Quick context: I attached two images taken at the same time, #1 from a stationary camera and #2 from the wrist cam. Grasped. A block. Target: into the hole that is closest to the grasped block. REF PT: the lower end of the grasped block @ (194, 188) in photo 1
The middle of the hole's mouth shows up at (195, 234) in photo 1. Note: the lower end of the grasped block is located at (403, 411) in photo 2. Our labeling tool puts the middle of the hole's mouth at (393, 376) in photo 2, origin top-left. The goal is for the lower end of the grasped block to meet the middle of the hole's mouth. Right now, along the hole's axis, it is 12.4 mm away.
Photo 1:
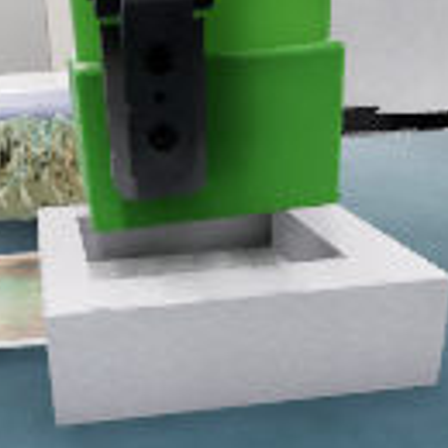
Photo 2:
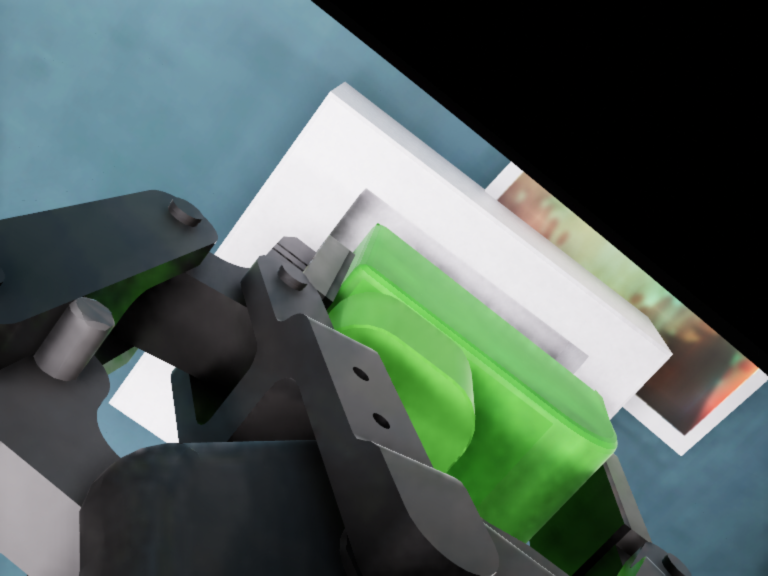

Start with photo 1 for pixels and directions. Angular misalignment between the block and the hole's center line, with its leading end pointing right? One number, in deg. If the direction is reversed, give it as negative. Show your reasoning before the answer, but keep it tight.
Leading end at (194, 188)
10 mm back along its center line: (193, 152)
If it were straight, that would be at (194, 152)
The difference has a component of 1.2 px left
At about 3.58 px/mm, that's 1.2 / 3.58 = 0.3 mm
Its tail end leans asin(0.3 / 10) = 2° that way, so its leading end points right
So: 2

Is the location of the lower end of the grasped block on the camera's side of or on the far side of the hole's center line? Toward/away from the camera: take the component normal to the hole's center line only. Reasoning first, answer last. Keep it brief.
Photo 1: leading end at (194, 188), hole at (195, 234)
Photo 2: leading end at (403, 411), hole at (393, 376)
Let g be the gap along the axis, d the offset away from photo 1's camera, and s the offset to the right in photo 1
s ≈ -0.1 mm
In photo 1 it looks 13.1 mm out along the axis: 0.96 g + 0.27 d = 13.1
In photo 2 it looks 3.3 mm across the axis (right is positive): 0.76 d - 0.65 s = 3.3
Solving: g = 12.4 mm, d = 4.3 mm
So: far side

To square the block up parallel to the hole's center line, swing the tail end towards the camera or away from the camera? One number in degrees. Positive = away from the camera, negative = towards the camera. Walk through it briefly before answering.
If it were straight, the block would be seen about 77° from end-on
It's seen about 75° from end-on
Its tail end leans 77 - 75 = 2° towards the camera, so its leading end points away from the camera
So: 2

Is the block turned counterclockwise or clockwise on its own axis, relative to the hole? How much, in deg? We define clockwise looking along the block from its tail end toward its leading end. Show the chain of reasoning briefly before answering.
Across its leading end, its midline runs from (85, 200) to (301, 175)
Matched to the hole, that would run from (85, 201) to (301, 175)
So it's rolled about 1° clockwise
So: 1° clockwise
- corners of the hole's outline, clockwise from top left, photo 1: (75, 216), (272, 199), (349, 258), (91, 281)
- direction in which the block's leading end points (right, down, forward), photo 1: [0.08, 0.87, 0.48]
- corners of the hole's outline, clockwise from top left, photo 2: (365, 187), (589, 356), (418, 541), (207, 395)
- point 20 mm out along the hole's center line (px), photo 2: (388, 414)
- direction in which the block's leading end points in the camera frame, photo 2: [0.07, -0.26, 0.96]
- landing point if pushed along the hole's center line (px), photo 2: (405, 388)
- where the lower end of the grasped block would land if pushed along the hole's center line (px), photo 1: (195, 230)
